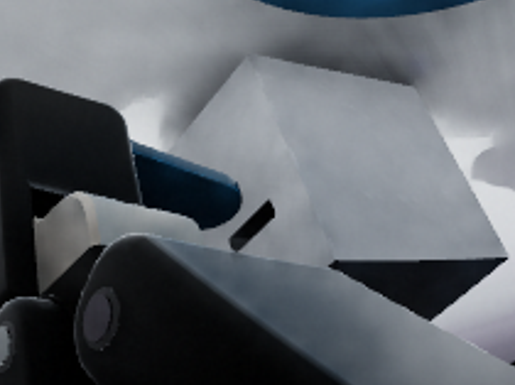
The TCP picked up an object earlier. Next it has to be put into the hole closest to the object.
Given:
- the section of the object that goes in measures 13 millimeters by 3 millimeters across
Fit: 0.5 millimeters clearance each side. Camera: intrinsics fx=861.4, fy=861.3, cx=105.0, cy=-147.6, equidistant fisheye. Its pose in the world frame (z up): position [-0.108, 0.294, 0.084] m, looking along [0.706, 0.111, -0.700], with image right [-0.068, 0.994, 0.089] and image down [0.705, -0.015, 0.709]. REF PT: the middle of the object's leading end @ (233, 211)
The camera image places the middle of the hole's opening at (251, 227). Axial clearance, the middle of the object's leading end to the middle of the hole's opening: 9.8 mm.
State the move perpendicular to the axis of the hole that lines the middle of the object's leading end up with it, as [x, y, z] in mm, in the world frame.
[6.6, -3.2, -0.4]
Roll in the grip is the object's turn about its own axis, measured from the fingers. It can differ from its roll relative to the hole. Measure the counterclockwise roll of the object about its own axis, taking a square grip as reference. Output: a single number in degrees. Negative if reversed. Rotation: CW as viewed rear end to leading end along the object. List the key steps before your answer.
Across its leading end, its midline runs from (219, 225) to (248, 197)
Square in the fingers, that would run from (219, 224) to (248, 198)
So it's rolled about 1° counterclockwise
Answer: 1
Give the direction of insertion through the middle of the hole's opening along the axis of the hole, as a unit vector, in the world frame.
[0.43, 0.90, 0.00]
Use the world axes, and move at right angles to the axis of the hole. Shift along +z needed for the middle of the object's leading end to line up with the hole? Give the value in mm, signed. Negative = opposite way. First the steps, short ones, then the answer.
Move toward the bottom of the picture ≈ 2.6 mm, along [0.37, -0.18, 0.91]
Move to the far side ≈ 6.9 mm, along [0.82, -0.40, -0.41]
z: 2.6 × 0.91 + 6.9 × -0.41 = -0.5 mm
Answer: -0.5
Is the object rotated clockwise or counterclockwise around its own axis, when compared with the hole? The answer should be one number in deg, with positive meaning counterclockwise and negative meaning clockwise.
2
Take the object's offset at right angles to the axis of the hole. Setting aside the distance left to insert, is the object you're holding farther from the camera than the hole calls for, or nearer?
Nearer
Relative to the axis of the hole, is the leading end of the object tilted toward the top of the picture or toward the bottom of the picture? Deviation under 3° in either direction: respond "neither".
down
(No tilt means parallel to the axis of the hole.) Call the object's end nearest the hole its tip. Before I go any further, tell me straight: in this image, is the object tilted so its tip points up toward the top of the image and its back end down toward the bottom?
No
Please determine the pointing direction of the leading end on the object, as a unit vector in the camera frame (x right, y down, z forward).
[0.85, 0.45, 0.28]
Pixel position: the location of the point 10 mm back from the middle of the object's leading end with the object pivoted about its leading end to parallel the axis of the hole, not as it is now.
(185, 207)
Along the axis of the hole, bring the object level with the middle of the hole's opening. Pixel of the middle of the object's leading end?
(277, 215)
